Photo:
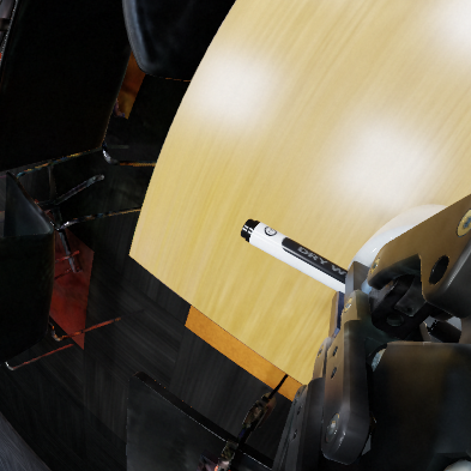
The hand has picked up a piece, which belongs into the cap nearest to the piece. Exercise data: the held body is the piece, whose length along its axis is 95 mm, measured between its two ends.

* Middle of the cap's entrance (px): [433, 324]
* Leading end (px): [431, 331]
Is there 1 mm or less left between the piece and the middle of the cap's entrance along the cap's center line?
Yes
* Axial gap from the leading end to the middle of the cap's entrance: 0.0 mm
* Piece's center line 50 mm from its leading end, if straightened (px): [336, 274]
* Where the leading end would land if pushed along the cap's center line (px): [432, 331]
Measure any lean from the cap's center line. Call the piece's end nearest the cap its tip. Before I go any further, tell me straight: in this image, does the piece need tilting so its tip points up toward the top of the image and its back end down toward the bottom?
No
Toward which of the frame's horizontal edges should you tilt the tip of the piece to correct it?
Toward the bottom edge
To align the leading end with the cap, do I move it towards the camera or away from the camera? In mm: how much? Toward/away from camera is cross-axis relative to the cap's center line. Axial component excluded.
Hard to tell from this view: probably between 4.0 mm away and 21.0 mm away. A closer look or another angle would help.
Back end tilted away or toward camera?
toward
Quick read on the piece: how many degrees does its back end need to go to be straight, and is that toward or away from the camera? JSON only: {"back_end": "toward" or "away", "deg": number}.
{"back_end": "away", "deg": 8}
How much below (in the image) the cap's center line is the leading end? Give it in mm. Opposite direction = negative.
3.0
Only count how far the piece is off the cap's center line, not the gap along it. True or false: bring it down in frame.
False
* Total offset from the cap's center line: 8.7 mm
